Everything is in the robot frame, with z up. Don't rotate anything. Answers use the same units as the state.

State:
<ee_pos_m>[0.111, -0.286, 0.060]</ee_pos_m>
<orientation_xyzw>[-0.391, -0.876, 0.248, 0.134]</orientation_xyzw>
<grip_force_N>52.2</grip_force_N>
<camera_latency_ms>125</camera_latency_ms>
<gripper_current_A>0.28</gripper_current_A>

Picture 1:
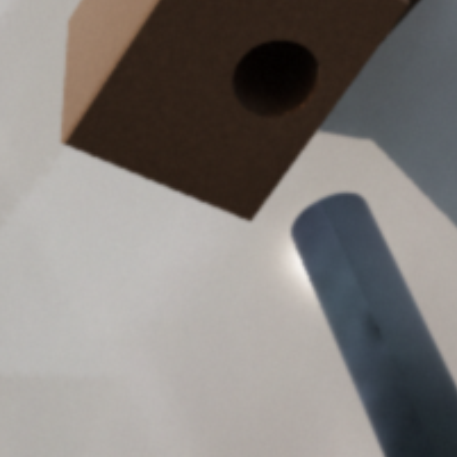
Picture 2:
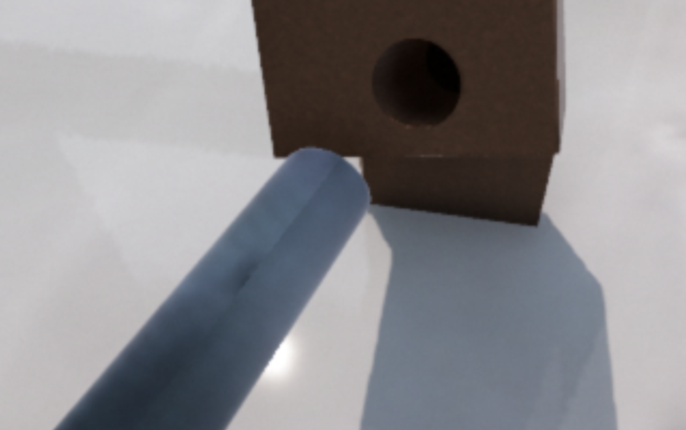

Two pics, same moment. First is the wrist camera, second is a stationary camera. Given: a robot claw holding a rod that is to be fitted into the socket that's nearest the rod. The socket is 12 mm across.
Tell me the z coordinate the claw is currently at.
0.060 m
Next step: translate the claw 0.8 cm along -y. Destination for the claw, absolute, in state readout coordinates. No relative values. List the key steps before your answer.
Now at [0.111, -0.286, 0.060]
Move by [0.000, -0.008, 0.000]
x: 0.111 + 0.000 = 0.111
y: -0.286 - 0.008 = -0.294
z: 0.060 + 0.000 = 0.060
=> [0.111, -0.294, 0.060]
